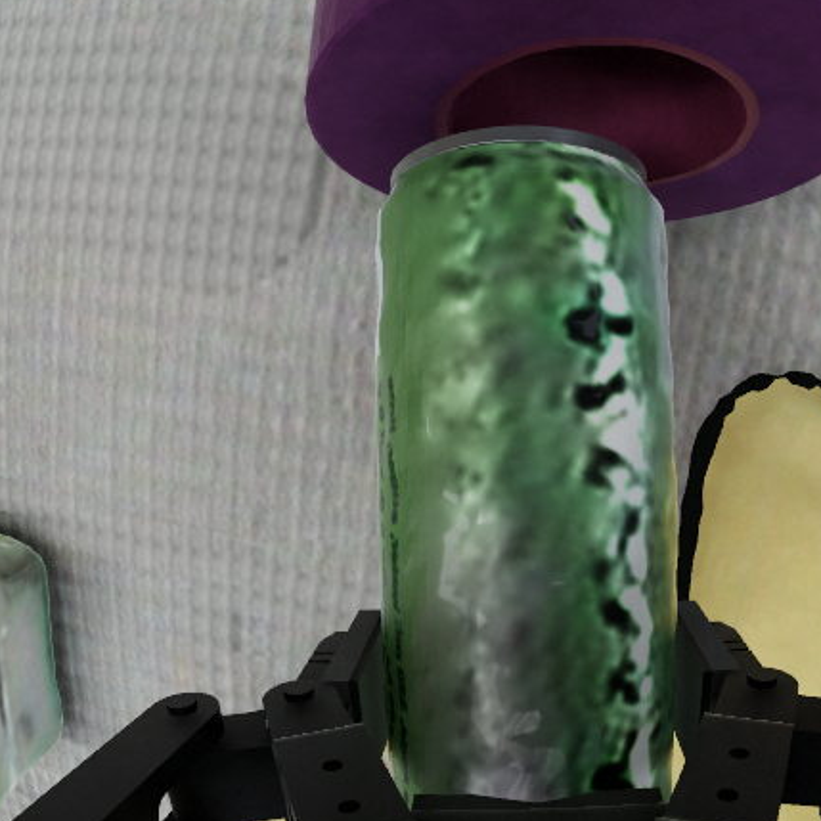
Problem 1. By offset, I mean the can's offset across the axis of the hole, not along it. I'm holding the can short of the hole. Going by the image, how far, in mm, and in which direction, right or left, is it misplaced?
17 mm, left
